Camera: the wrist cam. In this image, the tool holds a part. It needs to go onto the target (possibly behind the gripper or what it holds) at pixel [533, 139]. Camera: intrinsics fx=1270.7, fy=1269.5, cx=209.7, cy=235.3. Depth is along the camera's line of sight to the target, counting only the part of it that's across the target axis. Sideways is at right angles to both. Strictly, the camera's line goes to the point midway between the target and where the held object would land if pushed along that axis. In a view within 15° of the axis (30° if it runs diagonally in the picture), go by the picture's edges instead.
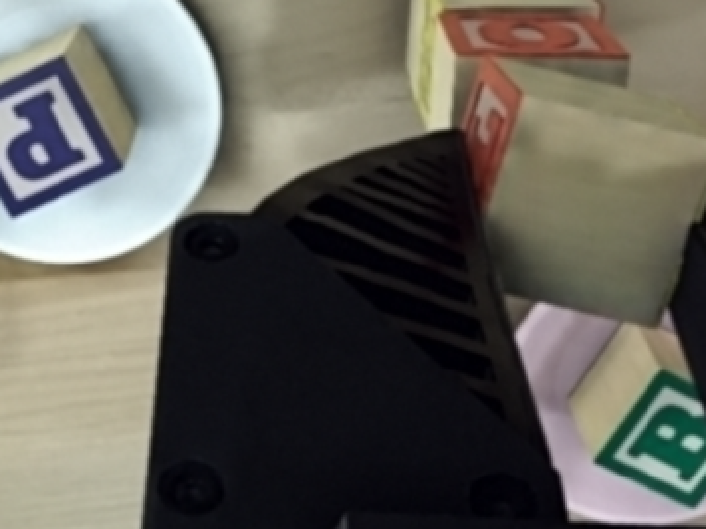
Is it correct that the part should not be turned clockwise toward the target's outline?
Yes
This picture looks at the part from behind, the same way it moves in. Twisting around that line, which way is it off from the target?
Clockwise.
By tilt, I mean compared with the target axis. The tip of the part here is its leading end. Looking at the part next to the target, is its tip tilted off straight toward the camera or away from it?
Its tip is tilted off away from the camera.
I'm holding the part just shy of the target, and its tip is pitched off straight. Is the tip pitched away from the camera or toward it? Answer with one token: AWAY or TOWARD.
AWAY
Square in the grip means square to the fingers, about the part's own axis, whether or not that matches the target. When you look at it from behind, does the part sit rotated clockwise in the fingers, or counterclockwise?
clockwise
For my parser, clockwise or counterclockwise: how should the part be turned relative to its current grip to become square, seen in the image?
counterclockwise
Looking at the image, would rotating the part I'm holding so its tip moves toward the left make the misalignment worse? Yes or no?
Yes
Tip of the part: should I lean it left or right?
Right.
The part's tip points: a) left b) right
a
